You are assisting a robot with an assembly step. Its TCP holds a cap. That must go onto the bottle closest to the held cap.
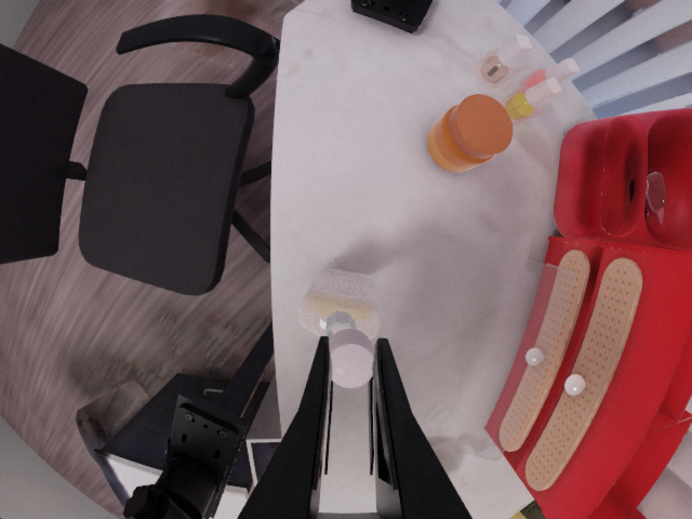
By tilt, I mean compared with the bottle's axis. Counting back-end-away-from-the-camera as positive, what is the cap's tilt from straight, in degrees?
-7.5 degrees

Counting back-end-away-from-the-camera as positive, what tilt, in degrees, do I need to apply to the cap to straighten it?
7.5 degrees

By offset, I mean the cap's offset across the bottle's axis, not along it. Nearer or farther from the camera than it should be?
farther

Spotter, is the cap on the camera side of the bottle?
No

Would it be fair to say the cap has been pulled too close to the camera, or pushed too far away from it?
pushed

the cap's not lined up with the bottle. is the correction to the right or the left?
to the left

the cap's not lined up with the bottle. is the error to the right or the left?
to the right

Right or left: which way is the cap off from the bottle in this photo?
It's off to the right.
